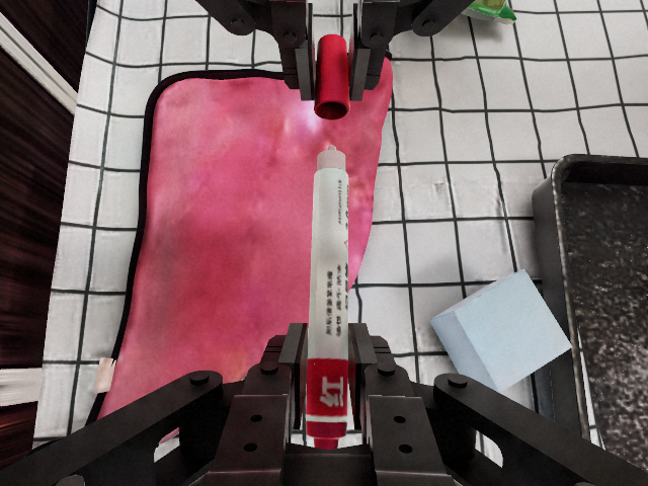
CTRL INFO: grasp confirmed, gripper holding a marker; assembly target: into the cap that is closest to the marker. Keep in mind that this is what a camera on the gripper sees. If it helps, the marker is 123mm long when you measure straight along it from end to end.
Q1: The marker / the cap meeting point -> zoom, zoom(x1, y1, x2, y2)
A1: zoom(240, 70, 450, 280)
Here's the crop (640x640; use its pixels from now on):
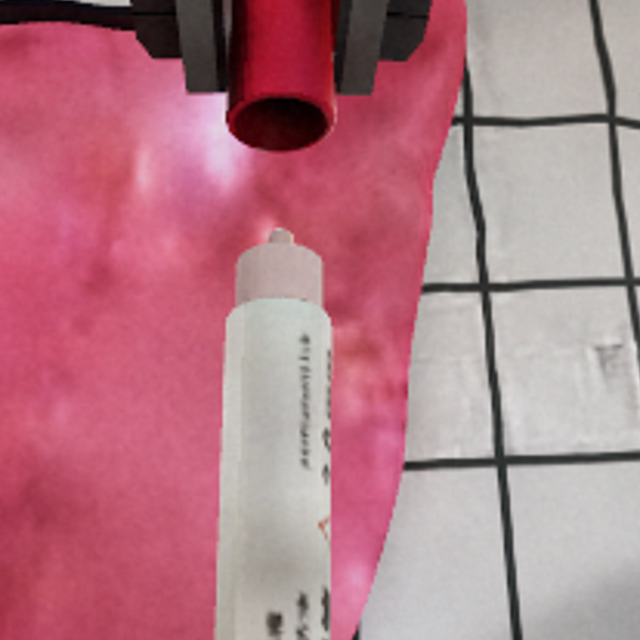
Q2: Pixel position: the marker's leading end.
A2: x=280, y=230
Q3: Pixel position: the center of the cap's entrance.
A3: x=280, y=124
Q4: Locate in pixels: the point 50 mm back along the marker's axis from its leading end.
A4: x=274, y=551
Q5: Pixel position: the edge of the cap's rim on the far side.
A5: x=280, y=150
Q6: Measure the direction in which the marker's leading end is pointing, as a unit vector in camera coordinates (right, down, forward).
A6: [0.02, -0.94, 0.33]
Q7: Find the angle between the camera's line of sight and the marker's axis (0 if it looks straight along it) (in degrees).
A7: 57.0 deg
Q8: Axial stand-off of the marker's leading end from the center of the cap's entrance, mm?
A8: 16.6 mm
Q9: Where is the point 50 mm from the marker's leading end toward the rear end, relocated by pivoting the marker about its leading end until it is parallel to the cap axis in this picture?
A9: x=279, y=559
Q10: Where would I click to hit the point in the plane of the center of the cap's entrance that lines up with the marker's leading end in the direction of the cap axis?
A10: x=280, y=131
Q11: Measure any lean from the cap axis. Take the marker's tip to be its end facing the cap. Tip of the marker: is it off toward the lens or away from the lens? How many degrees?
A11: Away from the lens, 4.4°
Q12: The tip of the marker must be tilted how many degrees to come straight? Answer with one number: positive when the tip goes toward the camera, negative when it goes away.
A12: +4.4°
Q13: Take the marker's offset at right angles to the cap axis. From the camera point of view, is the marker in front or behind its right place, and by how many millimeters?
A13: Behind, 1.7 mm
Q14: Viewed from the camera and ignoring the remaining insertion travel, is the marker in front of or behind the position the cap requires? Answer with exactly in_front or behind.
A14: behind
